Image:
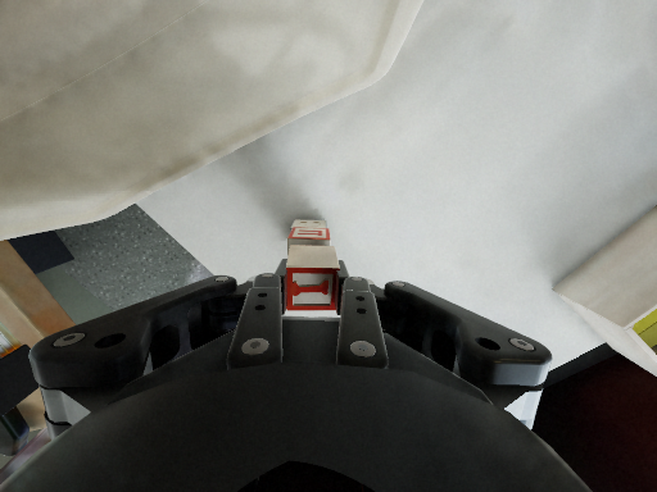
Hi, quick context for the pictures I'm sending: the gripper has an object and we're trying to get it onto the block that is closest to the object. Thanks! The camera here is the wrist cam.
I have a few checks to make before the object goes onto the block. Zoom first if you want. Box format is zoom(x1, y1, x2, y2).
zoom(240, 210, 370, 340)
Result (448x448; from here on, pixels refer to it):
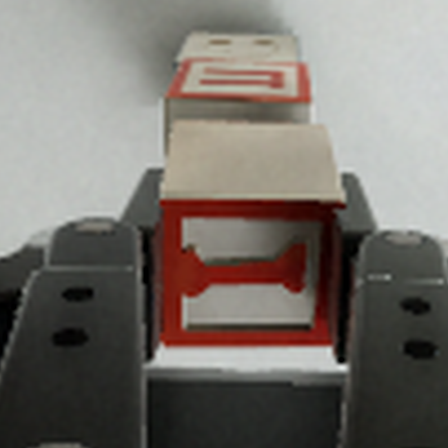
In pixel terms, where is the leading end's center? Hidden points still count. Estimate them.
(248, 188)
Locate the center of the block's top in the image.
(237, 167)
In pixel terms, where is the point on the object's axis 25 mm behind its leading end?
(250, 260)
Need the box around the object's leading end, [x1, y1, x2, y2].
[172, 118, 328, 252]
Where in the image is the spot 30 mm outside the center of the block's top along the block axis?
(227, 235)
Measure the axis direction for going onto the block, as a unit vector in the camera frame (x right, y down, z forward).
[-0.03, -0.33, 0.94]
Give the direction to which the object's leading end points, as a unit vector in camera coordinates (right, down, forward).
[-0.08, -0.42, 0.90]
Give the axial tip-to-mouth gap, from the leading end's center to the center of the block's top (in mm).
5.1 mm
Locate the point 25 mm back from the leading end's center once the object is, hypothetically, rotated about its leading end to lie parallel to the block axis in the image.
(242, 248)
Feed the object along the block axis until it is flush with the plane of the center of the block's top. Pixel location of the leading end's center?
(249, 178)
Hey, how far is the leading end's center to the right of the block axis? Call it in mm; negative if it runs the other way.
2.8
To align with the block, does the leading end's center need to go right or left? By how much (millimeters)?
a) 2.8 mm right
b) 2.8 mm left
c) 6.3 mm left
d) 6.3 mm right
b
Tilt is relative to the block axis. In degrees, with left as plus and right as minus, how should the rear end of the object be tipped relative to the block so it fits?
+4°
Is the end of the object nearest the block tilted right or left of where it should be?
left
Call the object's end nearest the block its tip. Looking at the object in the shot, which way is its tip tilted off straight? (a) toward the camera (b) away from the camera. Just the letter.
a
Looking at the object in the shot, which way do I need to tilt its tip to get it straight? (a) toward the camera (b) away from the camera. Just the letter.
b
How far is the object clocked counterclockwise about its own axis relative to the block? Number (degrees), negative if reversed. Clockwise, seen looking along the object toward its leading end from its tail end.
-1
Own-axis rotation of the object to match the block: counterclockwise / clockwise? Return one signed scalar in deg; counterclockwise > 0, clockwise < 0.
1
